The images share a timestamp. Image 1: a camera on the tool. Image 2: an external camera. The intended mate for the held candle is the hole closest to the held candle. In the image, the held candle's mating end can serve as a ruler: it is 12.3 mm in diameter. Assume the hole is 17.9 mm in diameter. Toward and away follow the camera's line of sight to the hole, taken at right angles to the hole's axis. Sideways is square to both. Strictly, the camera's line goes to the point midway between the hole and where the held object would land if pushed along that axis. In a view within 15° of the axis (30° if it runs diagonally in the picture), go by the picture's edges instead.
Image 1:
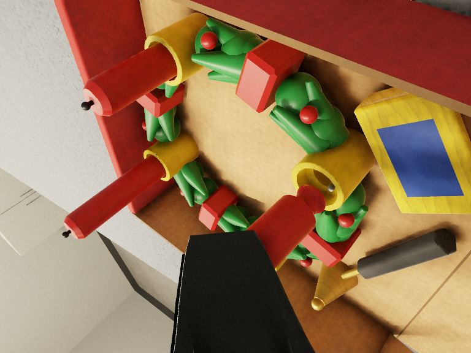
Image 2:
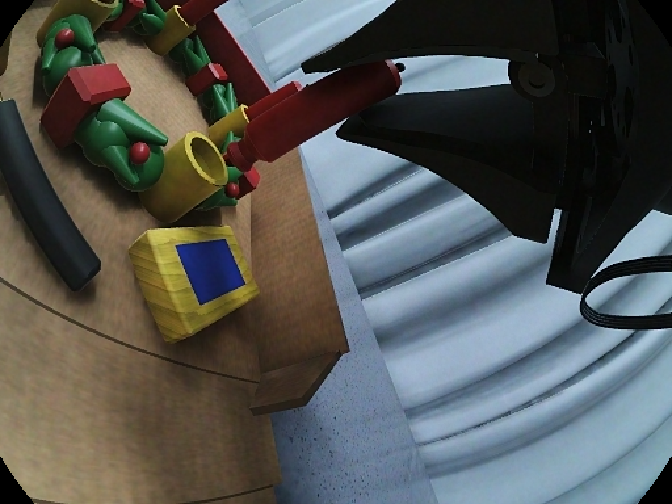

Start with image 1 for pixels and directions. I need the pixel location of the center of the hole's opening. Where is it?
[316, 187]

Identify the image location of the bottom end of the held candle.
[313, 196]

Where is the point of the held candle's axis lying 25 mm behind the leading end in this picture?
[270, 238]

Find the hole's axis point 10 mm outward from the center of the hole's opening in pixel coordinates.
[302, 202]

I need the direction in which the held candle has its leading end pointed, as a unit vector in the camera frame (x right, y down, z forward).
[0.69, -0.55, 0.47]

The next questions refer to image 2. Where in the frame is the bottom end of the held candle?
[235, 159]

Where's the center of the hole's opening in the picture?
[208, 157]

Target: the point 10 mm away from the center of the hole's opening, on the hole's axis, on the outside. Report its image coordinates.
[229, 142]

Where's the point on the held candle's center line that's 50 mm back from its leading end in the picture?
[363, 83]

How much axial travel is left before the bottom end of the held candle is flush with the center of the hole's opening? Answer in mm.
8.9 mm

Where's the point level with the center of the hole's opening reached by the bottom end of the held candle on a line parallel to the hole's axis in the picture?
[216, 172]

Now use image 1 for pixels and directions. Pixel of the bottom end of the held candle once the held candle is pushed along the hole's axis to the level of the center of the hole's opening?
[326, 182]

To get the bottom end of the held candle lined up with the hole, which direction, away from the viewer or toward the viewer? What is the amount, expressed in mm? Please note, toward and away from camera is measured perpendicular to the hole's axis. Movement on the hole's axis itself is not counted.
away, 6.2 mm

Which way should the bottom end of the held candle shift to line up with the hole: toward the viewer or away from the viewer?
away

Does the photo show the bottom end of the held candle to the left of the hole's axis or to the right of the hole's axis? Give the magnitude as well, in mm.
right, 1.7 mm

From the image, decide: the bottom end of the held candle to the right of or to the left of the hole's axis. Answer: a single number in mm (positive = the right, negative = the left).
1.7

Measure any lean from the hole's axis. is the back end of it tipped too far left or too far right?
left

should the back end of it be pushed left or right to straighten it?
right

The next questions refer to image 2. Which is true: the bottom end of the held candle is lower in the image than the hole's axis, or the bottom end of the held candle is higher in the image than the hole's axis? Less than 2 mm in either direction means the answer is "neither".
lower
